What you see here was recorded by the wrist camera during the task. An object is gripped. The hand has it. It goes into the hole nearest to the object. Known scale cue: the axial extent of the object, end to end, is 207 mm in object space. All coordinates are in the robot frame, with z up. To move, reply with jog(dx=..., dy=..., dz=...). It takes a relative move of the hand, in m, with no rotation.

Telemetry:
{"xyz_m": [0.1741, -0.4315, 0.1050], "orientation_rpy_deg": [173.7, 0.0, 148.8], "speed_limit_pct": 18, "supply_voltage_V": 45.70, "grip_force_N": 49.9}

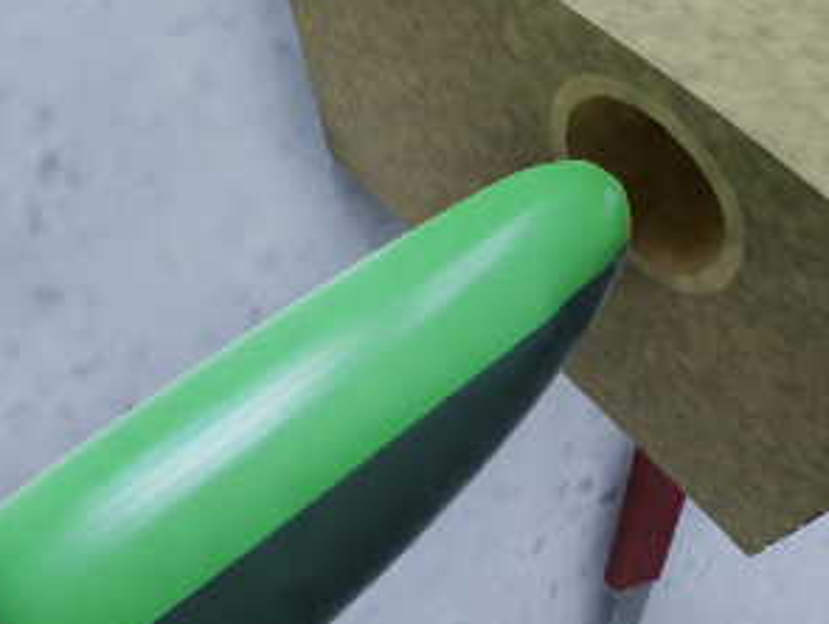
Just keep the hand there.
jog(dx=0.0000, dy=0.0000, dz=0.0000)
